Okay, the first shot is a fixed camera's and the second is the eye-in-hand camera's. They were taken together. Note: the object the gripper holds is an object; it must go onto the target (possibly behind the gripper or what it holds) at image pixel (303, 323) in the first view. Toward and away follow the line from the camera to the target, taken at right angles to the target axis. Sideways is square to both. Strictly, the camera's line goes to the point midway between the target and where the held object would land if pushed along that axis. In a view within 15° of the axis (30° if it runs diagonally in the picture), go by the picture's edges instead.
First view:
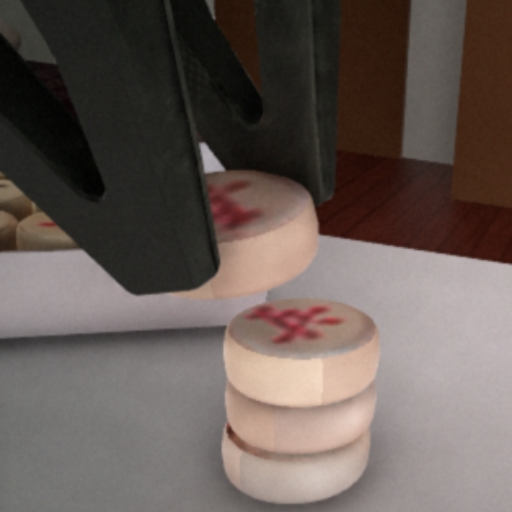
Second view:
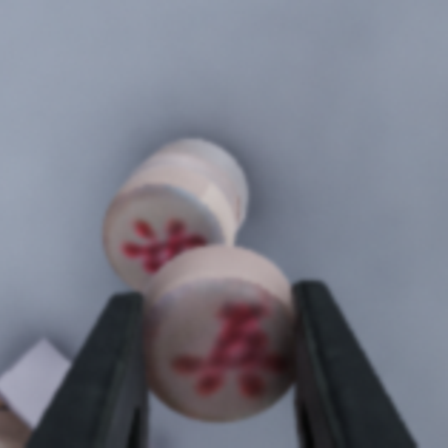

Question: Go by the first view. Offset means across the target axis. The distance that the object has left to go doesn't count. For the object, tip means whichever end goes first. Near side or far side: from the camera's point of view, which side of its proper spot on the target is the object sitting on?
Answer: Near side
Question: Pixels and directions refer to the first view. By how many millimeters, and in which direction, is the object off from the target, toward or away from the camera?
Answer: 9.1 mm toward the camera
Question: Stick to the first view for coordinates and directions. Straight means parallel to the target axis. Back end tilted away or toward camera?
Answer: toward
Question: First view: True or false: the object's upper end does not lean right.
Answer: true
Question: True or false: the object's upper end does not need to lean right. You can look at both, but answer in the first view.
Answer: false
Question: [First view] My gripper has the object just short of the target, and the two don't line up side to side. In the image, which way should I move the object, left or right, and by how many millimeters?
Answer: Right, 11.2 mm
